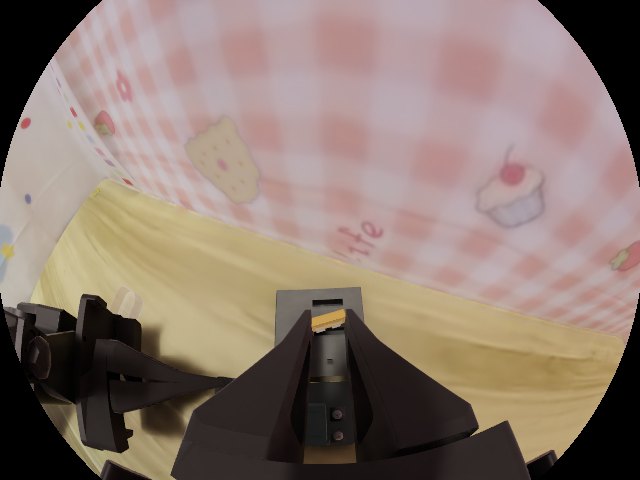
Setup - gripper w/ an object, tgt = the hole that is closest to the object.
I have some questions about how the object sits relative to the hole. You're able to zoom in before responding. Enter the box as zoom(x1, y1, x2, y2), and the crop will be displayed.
zoom(260, 280, 360, 380)
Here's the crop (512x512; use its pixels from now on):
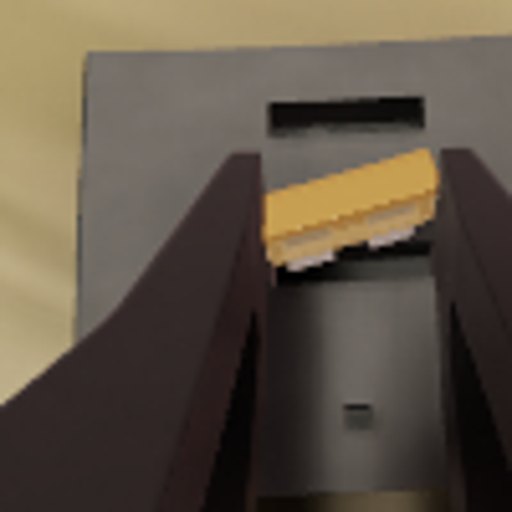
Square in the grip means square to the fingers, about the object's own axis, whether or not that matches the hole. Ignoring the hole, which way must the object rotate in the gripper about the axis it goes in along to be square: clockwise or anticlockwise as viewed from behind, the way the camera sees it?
clockwise
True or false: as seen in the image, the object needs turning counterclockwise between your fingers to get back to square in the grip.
False
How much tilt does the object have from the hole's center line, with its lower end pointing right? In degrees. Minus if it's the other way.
1.1
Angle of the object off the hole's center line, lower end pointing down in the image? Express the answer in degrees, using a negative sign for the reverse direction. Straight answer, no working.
8.6
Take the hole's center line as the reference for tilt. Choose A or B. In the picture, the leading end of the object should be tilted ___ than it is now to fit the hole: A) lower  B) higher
B
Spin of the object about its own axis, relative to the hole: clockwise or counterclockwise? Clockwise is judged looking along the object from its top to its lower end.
counterclockwise
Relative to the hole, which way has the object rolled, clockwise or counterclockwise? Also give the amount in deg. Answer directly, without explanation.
counterclockwise, 14.5°
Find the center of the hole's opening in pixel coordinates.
(352, 263)
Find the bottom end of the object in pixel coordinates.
(351, 251)
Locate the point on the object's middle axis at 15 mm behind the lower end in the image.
(346, 204)
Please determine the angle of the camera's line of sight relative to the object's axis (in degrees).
18.8°
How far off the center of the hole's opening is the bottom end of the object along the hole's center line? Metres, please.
Can't tell exactly when looking along the axis: roughly 0.0000 to 0.0150 m. A side view would settle it.
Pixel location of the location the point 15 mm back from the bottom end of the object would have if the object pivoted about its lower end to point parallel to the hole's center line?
(349, 225)
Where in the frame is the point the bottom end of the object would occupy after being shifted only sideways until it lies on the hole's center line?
(351, 255)
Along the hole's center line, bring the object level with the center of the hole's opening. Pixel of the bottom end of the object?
(352, 260)
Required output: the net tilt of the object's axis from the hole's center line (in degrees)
8.7°
